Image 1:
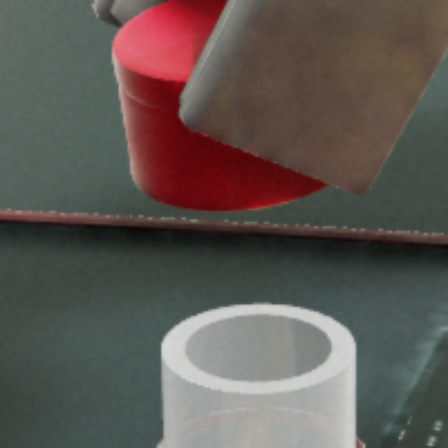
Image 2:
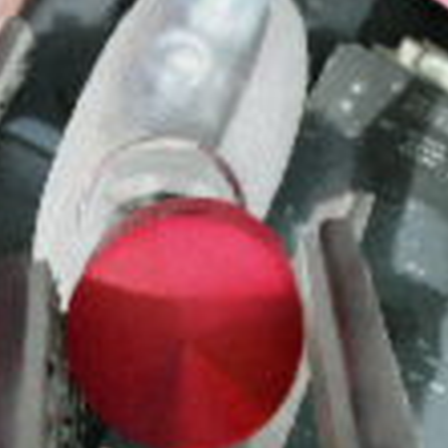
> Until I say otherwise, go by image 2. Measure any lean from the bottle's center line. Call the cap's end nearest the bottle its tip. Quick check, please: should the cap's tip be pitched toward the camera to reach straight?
Yes
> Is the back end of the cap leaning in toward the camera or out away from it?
toward
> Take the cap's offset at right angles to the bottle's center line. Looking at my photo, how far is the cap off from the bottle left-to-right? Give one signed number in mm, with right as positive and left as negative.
+5 mm
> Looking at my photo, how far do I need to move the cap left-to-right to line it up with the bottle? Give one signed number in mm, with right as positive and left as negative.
-5 mm
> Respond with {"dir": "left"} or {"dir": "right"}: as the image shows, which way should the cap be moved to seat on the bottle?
{"dir": "left"}
